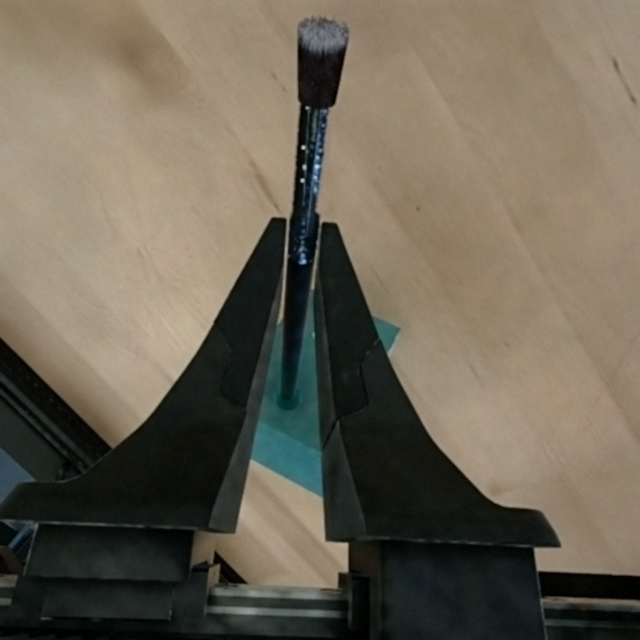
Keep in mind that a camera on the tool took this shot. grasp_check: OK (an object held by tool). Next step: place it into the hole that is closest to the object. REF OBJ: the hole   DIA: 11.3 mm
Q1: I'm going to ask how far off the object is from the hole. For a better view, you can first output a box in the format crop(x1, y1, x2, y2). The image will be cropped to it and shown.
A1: crop(230, 320, 330, 420)
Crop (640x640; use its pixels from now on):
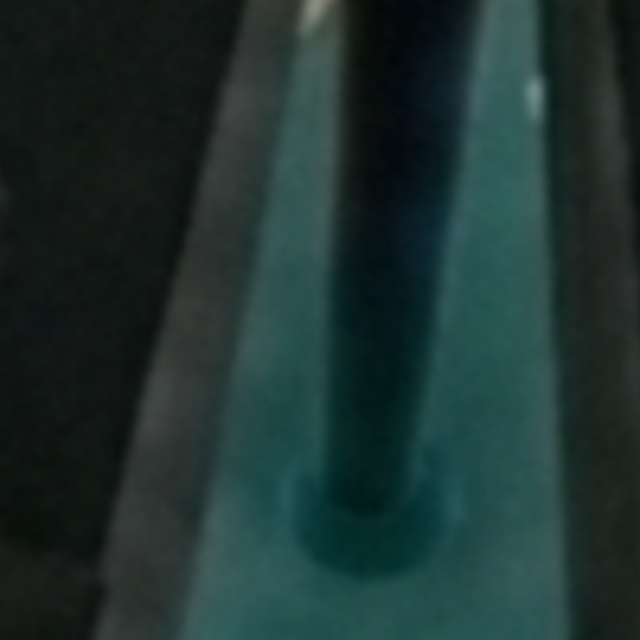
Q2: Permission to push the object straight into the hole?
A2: Yes. It's lined up and straight, so slide it straight in.
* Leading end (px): [365, 484]
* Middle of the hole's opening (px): [370, 498]
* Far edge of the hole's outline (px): [376, 419]
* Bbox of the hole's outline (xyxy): [281, 419, 459, 580]
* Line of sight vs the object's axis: 26°
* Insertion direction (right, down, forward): [-0.09, 0.59, 0.80]
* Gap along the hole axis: 2.6 mm
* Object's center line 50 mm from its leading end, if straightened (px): [399, 19]
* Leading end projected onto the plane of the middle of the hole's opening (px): [364, 502]
